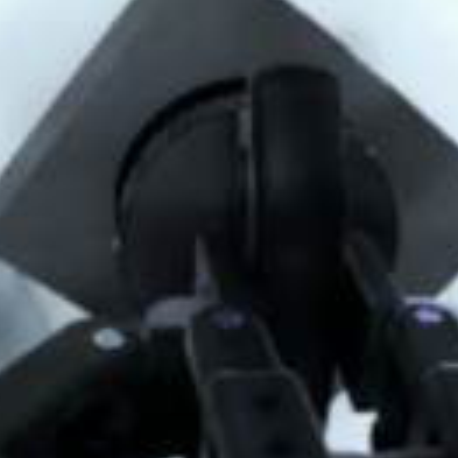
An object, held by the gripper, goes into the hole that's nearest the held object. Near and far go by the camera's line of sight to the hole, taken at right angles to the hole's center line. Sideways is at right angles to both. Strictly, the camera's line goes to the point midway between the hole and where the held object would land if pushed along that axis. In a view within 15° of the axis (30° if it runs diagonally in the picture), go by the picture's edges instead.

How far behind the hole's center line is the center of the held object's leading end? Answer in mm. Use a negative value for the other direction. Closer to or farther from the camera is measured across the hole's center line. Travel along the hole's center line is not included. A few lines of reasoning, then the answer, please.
Leading end at (250, 219), hole at (245, 204)
Gap along the axis ≈ 10.5 mm
Pushed straight in, it lands at (244, 202)
Its miss has a component of 2.5 px toward the viewer
Scale that way ≈ 3.26 px/mm
Offset = 2.5 / 3.26 = 0.8 mm
=> -0.8
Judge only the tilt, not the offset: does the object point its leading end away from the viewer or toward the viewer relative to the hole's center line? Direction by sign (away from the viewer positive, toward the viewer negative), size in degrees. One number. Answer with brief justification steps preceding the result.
If it were straight, the object would be seen about 28° from end-on
It's seen about 20° from end-on
Its rear end leans 28 - 20 = 8° toward the viewer, so its leading end points away from the viewer
=> 8
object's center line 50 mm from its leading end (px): (282, 295)
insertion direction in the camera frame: [-0.04, -0.44, 0.90]
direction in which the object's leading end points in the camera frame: [-0.01, -0.31, 0.95]
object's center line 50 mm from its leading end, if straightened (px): (286, 324)
